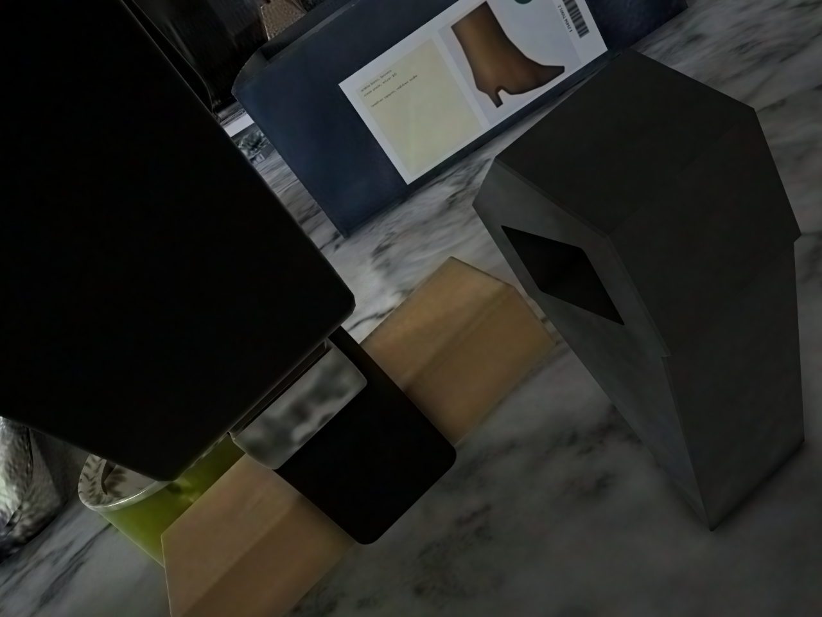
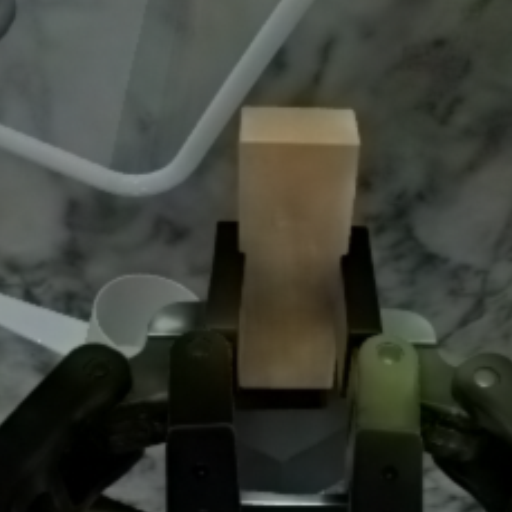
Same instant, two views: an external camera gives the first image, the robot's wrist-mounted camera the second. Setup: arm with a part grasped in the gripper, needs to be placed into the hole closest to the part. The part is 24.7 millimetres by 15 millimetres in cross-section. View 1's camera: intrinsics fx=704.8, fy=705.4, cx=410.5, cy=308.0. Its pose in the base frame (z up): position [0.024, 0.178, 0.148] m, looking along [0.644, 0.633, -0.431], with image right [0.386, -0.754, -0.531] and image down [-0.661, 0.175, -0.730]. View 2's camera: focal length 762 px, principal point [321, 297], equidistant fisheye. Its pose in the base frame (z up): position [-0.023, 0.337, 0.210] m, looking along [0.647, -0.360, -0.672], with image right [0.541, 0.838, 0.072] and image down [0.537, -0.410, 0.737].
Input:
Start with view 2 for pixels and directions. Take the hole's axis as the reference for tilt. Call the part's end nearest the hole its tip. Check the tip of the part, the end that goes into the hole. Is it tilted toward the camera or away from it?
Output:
Toward the camera
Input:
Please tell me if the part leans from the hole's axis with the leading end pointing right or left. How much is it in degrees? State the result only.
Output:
Left, 0.7 degrees
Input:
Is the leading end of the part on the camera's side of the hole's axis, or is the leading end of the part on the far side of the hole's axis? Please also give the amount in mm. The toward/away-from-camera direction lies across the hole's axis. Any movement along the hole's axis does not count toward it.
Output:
Camera's side, 3 mm
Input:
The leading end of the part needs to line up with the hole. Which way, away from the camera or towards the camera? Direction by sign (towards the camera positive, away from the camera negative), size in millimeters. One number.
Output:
-3
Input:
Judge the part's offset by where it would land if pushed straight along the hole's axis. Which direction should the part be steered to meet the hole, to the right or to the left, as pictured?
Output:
It should be steered to the left.
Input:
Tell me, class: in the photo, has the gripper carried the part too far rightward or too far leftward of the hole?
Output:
It has carried it too far rightward.
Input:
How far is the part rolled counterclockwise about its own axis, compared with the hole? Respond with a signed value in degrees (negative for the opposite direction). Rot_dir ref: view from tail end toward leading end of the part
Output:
-1.3
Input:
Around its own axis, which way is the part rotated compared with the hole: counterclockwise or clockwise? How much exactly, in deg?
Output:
Clockwise, 1.3 degrees
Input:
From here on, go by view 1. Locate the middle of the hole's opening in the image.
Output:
[558, 272]
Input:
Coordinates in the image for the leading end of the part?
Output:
[501, 296]
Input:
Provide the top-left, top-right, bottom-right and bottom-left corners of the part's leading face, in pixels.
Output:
[450, 253], [515, 284], [559, 343], [491, 305]
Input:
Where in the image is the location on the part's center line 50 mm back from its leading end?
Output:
[303, 490]
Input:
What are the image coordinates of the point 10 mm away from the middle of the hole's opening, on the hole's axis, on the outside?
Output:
[519, 306]
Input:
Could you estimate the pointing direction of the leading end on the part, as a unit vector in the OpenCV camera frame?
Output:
[0.72, -0.69, 0.10]
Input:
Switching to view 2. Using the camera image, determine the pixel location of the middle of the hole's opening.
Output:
[277, 383]
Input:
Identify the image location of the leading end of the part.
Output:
[285, 368]
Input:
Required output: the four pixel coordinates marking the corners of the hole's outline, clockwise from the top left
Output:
[230, 360], [323, 358], [328, 408], [229, 410]
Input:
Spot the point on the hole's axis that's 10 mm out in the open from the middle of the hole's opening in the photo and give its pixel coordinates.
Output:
[278, 362]
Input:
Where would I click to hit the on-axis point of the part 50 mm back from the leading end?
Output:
[293, 221]
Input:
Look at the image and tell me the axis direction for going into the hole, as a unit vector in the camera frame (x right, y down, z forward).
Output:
[-0.06, 0.68, 0.74]
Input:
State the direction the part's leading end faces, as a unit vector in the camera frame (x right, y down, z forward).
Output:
[-0.07, 0.73, 0.68]
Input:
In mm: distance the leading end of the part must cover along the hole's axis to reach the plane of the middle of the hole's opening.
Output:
11 mm
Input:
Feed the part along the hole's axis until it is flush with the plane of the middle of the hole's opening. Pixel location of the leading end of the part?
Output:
[284, 392]
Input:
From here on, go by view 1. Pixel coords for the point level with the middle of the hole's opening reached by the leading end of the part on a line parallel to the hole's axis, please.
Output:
[545, 258]
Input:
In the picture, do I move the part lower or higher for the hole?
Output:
Move it lower in the picture.
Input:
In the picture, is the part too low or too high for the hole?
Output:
It's too high in the picture.
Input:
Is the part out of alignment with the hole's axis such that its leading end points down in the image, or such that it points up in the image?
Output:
Up
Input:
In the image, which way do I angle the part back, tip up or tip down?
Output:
Tip down
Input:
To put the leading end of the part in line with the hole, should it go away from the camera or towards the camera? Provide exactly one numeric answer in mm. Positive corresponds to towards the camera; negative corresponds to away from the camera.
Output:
0
